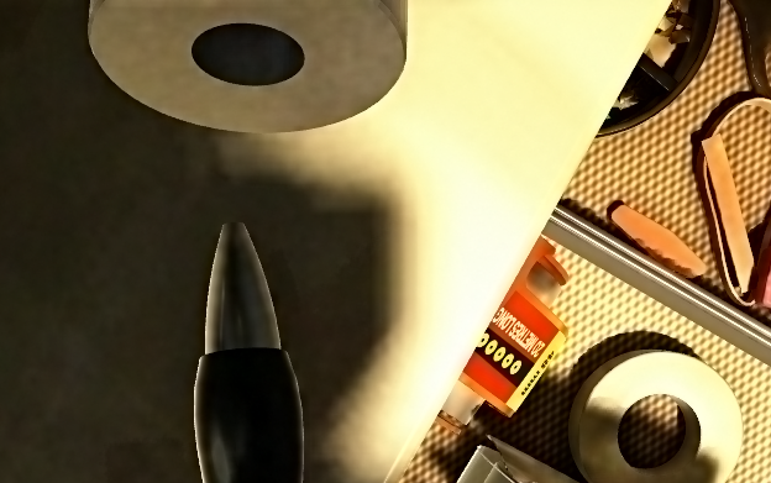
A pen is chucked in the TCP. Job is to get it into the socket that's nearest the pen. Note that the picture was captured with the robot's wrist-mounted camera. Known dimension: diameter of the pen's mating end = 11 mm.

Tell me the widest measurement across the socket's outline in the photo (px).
114 px
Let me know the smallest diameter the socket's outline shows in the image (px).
62 px
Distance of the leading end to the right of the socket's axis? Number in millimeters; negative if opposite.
-1
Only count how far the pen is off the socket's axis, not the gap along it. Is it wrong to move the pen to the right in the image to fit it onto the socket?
No
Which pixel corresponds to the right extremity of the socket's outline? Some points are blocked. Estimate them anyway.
(304, 60)
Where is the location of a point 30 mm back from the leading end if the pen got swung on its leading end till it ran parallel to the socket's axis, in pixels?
(220, 459)
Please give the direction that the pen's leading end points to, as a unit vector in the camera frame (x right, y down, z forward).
[-0.08, -0.99, 0.07]
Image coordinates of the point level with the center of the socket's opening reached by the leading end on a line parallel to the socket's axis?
(241, 82)
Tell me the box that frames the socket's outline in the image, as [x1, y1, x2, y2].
[191, 23, 304, 85]
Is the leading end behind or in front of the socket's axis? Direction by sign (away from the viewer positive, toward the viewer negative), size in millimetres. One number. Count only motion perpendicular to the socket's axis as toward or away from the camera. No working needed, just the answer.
6
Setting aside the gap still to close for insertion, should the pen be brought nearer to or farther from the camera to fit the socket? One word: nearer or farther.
nearer
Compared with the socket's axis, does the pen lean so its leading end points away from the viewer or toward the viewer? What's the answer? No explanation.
toward
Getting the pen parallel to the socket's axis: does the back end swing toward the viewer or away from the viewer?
toward
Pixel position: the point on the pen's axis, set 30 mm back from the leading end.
(251, 465)
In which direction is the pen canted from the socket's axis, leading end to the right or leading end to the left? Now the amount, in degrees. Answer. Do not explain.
left, 7°
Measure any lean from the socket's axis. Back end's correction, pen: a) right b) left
b
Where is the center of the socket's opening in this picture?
(248, 55)
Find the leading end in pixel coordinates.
(233, 222)
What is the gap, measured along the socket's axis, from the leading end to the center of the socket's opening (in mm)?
19 mm
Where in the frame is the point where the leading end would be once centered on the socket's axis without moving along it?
(240, 200)
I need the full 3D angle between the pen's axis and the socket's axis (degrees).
11°
